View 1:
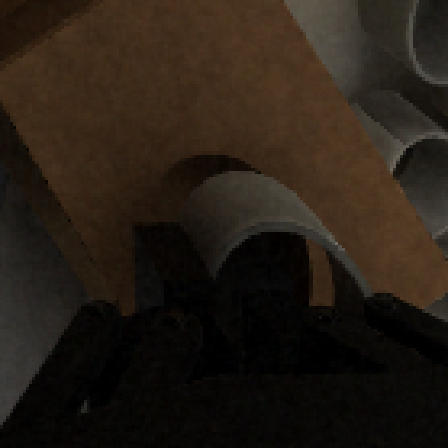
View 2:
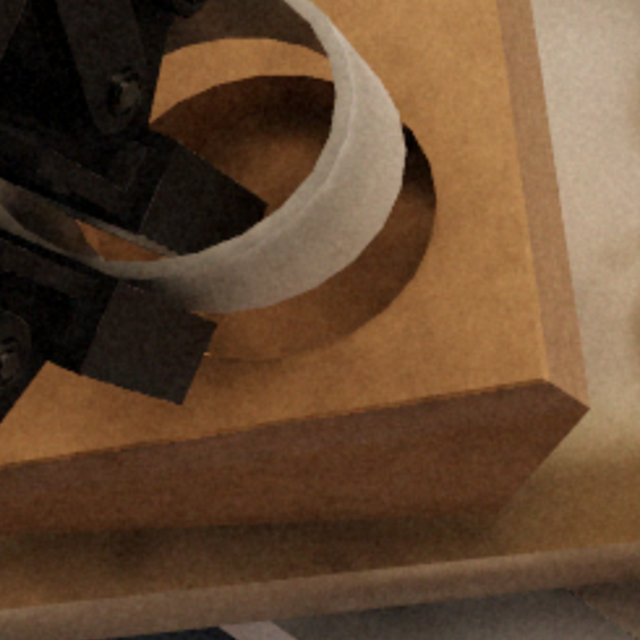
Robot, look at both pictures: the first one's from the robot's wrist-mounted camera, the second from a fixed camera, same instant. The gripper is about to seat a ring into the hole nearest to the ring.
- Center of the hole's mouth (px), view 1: (226, 257)
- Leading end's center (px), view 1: (255, 275)
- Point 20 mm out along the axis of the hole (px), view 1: (264, 319)
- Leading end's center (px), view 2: (226, 167)
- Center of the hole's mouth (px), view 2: (261, 215)
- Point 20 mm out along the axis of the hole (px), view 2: (178, 164)
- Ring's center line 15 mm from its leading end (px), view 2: (163, 122)
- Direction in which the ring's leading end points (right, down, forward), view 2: [0.24, 0.16, 0.96]
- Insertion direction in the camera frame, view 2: [0.27, 0.16, 0.95]
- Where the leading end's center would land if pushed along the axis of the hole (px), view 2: (259, 189)
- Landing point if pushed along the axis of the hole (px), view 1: (239, 249)

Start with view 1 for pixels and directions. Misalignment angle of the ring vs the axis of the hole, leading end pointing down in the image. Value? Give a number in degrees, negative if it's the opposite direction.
-2

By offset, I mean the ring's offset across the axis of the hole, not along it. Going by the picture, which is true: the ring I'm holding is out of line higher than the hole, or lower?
higher

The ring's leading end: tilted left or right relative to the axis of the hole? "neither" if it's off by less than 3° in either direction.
neither
